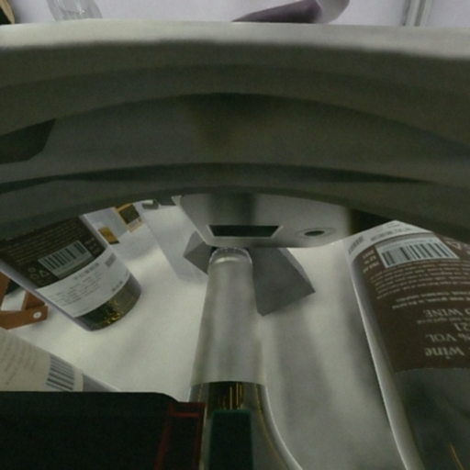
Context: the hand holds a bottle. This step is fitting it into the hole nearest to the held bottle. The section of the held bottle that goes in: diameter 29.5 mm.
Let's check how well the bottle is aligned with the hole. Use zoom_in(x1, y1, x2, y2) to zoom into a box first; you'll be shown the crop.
zoom_in(110, 190, 320, 400)
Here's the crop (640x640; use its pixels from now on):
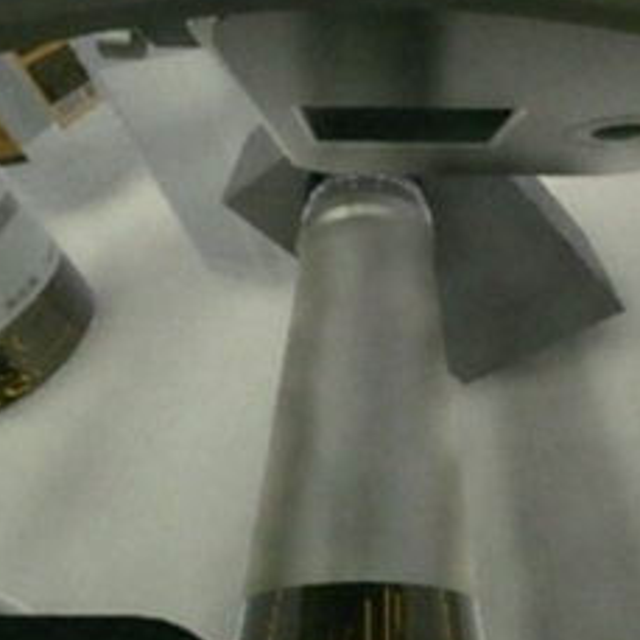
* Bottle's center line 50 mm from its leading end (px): (363, 447)
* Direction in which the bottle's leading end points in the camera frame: [-0.01, -0.61, 0.79]
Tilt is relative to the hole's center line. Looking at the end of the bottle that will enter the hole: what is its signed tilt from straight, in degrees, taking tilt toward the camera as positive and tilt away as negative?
6°
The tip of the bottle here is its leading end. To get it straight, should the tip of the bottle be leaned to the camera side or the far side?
Lean it 6° to the far side.
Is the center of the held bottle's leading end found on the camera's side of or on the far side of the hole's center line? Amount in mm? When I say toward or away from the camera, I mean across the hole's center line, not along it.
Camera's side, 0.1 mm
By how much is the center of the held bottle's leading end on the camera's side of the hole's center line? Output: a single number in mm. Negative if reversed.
0.1
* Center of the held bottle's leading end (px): (367, 208)
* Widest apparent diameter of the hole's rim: 127 px
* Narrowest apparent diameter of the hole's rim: 99 px
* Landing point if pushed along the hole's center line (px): (367, 200)
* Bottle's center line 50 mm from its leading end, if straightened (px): (367, 431)
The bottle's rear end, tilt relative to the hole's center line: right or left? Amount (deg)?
Left, 1 degree
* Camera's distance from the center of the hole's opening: 11.6 cm
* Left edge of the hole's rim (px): (302, 201)
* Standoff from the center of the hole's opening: 2.9 mm
